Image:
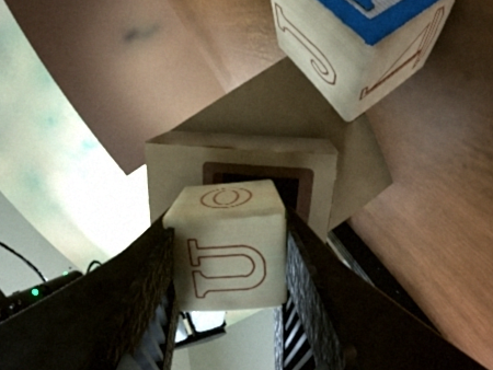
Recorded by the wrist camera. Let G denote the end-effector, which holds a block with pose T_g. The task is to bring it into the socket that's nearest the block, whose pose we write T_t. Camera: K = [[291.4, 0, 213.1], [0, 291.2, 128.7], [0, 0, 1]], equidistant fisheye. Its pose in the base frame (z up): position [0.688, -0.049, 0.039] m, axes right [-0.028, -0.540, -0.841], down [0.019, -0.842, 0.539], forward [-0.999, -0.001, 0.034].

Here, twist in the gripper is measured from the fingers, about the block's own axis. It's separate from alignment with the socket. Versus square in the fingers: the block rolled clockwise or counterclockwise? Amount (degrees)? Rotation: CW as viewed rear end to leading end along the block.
8° counterclockwise
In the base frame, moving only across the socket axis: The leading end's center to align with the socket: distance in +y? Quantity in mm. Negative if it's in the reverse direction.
-4
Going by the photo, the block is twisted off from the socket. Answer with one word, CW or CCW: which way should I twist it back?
CW
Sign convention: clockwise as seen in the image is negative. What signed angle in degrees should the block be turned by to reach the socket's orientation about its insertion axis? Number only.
-8
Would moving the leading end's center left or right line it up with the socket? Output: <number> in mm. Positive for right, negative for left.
7
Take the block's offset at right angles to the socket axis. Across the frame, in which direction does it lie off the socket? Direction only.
left
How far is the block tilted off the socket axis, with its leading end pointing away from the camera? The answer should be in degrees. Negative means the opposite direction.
8
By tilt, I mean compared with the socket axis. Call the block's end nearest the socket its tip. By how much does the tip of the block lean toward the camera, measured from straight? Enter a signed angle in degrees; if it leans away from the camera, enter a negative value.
-8°
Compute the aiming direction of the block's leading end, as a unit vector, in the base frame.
[-1.00, 0.01, -0.07]
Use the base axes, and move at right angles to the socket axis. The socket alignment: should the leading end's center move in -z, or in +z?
-z
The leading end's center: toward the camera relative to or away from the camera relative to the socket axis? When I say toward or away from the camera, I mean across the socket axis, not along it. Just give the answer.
Away
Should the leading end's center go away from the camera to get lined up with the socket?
No
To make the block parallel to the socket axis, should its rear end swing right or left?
Left
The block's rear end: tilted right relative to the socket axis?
Yes
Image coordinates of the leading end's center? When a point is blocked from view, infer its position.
(231, 224)
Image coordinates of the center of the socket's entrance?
(254, 216)
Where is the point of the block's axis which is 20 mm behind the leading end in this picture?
(229, 250)
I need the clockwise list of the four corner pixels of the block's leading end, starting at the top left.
(183, 186), (272, 178), (277, 257), (194, 263)
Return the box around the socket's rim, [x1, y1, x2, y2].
[212, 172, 302, 256]
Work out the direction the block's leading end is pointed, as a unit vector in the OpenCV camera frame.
[0.09, -0.06, 0.99]
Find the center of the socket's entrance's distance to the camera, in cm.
10.8 cm
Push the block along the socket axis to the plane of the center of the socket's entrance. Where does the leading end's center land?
(235, 215)
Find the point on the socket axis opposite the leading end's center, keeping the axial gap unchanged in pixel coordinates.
(252, 225)
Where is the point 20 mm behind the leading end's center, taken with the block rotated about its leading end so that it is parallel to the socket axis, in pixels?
(218, 255)
